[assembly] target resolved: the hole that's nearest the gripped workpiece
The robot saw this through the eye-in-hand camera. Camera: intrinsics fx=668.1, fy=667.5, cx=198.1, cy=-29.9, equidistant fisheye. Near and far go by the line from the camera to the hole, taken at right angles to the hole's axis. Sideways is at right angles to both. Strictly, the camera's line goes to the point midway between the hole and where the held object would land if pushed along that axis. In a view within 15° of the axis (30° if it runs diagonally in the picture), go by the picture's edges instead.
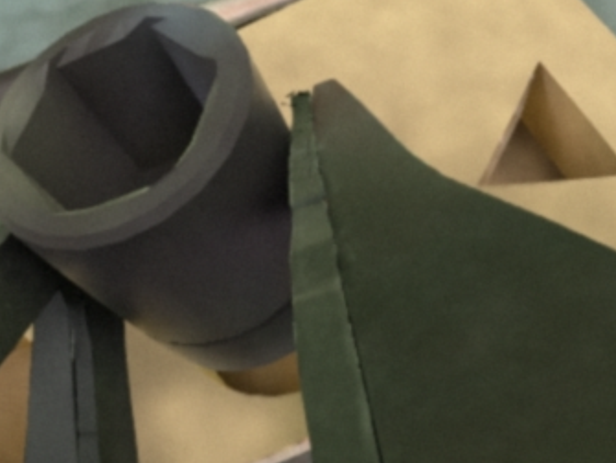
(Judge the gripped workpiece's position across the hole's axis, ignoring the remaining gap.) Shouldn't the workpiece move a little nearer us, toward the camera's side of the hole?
No
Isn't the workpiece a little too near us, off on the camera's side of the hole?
Yes
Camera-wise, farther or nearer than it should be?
Nearer
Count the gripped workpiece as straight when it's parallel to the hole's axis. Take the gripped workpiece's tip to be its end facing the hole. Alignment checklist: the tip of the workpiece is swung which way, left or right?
right
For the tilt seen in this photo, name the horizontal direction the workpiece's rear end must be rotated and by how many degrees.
Right, 5°
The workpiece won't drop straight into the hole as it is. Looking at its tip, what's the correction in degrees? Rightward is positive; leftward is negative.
-5°
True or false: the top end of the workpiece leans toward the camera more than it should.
False
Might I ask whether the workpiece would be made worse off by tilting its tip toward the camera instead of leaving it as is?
Yes
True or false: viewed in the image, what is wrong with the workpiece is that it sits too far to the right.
False
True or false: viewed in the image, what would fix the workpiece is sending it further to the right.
True
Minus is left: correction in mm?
1.6 mm
